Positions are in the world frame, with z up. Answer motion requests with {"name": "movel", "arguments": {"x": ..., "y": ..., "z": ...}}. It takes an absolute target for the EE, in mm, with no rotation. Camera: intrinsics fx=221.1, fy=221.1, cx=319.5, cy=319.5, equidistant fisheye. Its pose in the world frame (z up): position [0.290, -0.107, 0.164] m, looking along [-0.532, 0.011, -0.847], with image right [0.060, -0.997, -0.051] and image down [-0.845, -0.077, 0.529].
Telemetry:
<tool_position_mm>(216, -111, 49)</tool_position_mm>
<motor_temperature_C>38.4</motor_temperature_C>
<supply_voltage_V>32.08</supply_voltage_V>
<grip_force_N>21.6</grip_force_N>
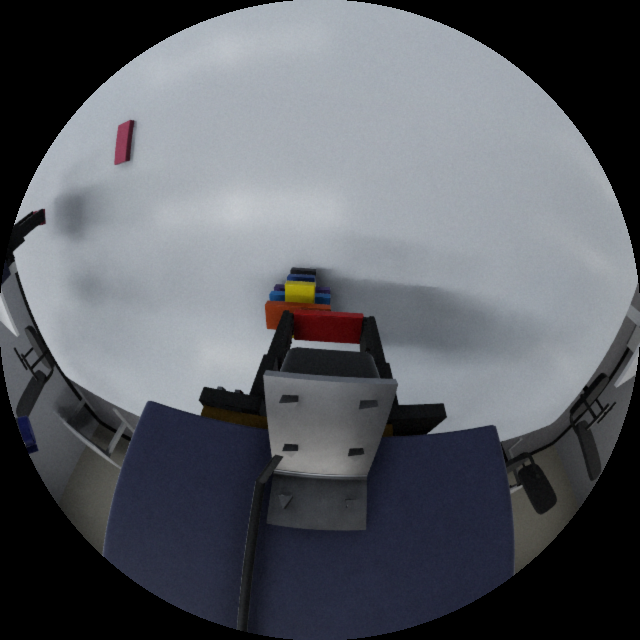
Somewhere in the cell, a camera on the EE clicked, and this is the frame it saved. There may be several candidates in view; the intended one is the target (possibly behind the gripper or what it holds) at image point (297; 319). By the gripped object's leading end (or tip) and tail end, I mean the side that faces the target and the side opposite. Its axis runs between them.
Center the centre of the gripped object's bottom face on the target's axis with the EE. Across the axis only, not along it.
{"name": "movel", "arguments": {"x": 215, "y": -90, "z": 49}}
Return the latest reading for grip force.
21.6 N
